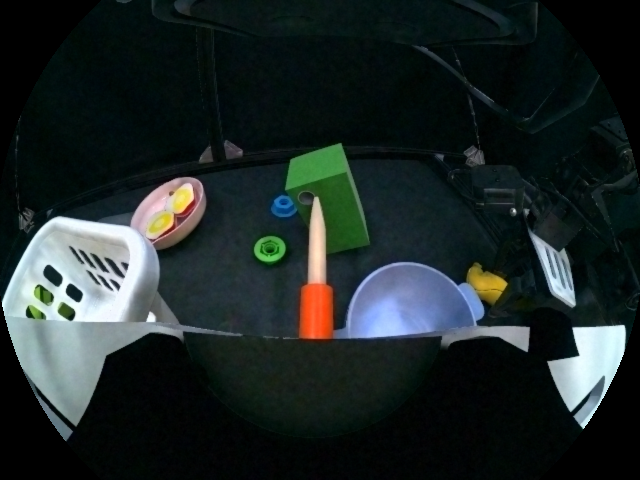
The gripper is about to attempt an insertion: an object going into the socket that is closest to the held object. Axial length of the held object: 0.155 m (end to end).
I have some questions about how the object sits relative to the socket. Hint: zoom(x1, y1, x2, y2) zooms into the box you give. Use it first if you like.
zoom(270, 170, 370, 270)
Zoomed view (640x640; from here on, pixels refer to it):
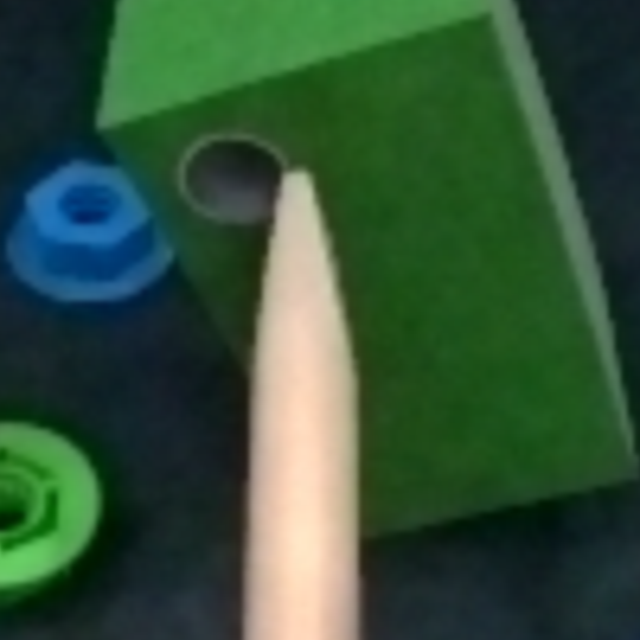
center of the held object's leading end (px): x=307, y=203
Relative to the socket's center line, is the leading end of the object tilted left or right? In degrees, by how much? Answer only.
right, 1 degree
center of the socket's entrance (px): x=235, y=179
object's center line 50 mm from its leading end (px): x=302, y=539
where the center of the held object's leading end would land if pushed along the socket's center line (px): x=307, y=170
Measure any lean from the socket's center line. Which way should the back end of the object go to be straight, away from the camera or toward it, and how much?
Toward the camera, 5 degrees.
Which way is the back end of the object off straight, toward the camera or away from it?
Away from the camera, by 5°.
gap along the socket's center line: 7 mm
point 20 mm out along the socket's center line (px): x=229, y=283
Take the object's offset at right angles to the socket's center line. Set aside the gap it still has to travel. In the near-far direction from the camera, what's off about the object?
It's too near the camera.
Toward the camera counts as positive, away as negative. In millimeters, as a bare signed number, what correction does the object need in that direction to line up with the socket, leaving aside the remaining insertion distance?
-2
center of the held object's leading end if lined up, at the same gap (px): x=233, y=212
